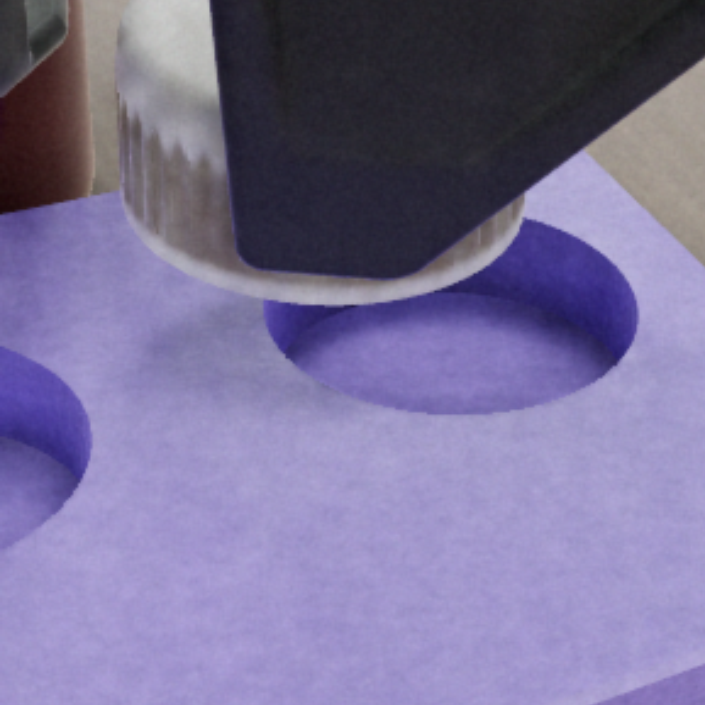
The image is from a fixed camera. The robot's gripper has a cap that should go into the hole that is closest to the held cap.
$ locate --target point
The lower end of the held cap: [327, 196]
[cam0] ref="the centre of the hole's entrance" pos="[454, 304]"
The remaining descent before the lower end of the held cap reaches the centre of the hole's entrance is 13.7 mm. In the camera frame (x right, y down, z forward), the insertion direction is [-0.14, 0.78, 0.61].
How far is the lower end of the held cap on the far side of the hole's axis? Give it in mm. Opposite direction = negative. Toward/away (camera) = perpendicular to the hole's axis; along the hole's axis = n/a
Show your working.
Lower end at [327, 196], hole at [454, 304]
Gap along the axis ≈ 13.7 mm
Pushed straight in, it lands at [331, 340]
Its miss has a component of 37.0 px nearer to the camera
Scale that way ≈ 6.89 px/mm
Offset = 37.0 / 6.89 = 5.4 mm
So: -5.4

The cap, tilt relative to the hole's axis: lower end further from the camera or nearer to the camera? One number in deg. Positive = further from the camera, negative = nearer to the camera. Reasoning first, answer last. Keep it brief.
Lower end at [327, 196]
10 mm back along its center line: [326, 82]
If it were straight, that would be at [324, 81]
The difference has a component of 0.7 px nearer to the camera
At about 6.55 px/mm, that's 0.7 / 6.55 = 0.1 mm
Its top leans asin(0.1 / 10) = 1° that way, so its lower end points further from the camera
So: 1
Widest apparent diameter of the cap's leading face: 403 px
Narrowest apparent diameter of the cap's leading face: 210 px
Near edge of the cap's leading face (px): [323, 308]
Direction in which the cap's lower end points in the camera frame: [-0.16, 0.77, 0.61]
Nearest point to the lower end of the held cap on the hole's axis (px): [456, 164]
